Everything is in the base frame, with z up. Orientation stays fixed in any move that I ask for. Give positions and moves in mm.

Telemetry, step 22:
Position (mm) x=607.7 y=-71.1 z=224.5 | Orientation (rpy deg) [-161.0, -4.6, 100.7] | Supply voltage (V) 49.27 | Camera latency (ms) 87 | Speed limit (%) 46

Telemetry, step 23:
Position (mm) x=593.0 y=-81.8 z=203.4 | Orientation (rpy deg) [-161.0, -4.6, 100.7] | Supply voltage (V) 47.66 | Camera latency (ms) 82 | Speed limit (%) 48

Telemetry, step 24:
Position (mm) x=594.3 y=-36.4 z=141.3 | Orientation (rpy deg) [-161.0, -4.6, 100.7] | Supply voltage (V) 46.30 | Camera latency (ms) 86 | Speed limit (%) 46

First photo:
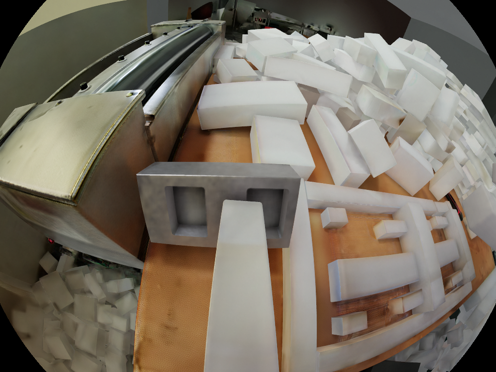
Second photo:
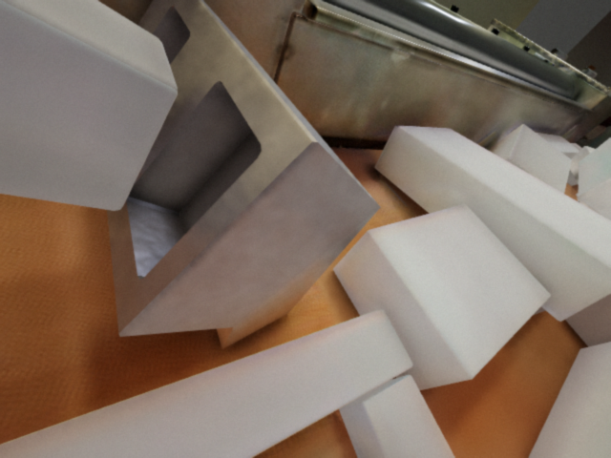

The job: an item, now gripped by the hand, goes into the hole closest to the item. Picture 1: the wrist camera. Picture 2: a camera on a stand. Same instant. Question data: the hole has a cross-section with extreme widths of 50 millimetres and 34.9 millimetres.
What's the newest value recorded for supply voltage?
46.30 V
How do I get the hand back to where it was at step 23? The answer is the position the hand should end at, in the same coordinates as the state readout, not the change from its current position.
x=593.0 y=-81.8 z=203.4
